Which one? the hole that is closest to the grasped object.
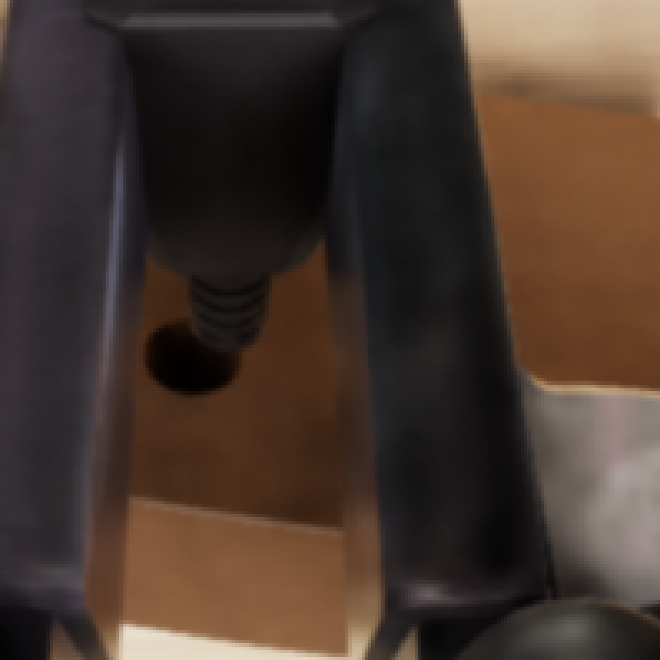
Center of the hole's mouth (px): (192, 356)
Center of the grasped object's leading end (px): (228, 319)
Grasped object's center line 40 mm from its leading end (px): (229, 22)
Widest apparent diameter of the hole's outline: 99 px
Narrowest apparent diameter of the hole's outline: 75 px
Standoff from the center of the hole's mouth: 1.26 cm
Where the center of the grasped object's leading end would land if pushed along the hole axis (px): (218, 408)
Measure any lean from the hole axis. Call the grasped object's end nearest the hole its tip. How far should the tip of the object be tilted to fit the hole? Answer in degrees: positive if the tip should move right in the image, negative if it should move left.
-3°
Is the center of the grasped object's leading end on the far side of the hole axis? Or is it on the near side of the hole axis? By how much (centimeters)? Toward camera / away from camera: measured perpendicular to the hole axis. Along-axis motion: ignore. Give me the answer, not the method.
Near side, 0.59 cm
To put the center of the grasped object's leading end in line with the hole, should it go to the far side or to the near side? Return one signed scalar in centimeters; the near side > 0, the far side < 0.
-0.59
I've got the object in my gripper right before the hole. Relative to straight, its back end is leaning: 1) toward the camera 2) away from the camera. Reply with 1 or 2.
1
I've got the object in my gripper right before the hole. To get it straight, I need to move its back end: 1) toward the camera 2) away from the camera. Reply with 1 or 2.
2
